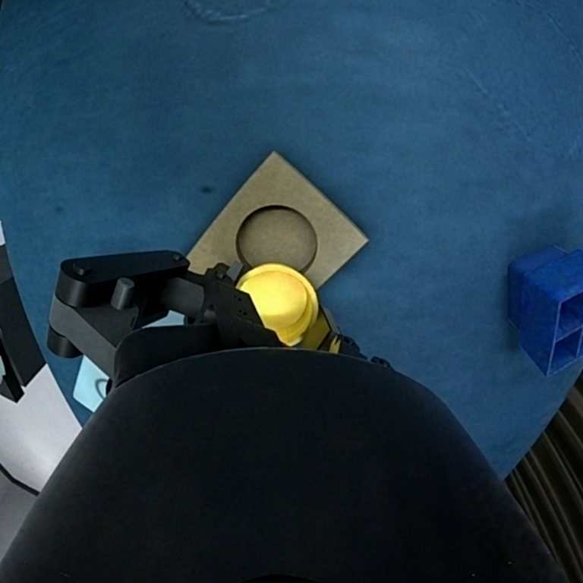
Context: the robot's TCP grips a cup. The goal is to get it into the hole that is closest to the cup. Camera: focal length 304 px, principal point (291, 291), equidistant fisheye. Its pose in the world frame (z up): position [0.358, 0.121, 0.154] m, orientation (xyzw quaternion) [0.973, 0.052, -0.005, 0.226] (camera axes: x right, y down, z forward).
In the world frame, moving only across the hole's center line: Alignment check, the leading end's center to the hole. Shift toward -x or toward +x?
-x
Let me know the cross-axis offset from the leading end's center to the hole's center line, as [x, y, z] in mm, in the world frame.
[-1.3, 29.2, 0.0]
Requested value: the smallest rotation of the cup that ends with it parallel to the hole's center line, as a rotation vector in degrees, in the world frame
[9, -4, 0]
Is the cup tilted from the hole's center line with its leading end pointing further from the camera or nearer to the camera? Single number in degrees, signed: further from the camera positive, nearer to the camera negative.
9
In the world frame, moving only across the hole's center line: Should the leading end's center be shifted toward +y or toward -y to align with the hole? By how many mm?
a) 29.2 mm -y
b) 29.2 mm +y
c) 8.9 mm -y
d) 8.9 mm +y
b
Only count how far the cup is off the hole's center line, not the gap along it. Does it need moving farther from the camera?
No.
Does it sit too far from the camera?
Yes.
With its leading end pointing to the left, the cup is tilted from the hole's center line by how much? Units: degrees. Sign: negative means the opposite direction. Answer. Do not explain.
2
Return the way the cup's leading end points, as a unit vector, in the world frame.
[-0.06, -0.15, -0.99]
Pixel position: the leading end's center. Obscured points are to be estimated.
(273, 298)
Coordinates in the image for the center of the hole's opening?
(276, 245)
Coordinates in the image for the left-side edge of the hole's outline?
(235, 237)
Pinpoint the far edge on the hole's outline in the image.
(268, 282)
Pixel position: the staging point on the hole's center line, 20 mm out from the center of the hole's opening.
(272, 257)
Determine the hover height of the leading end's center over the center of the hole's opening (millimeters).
7.8 mm
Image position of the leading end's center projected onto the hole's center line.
(274, 249)
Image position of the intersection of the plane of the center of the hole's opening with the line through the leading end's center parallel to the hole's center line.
(274, 292)
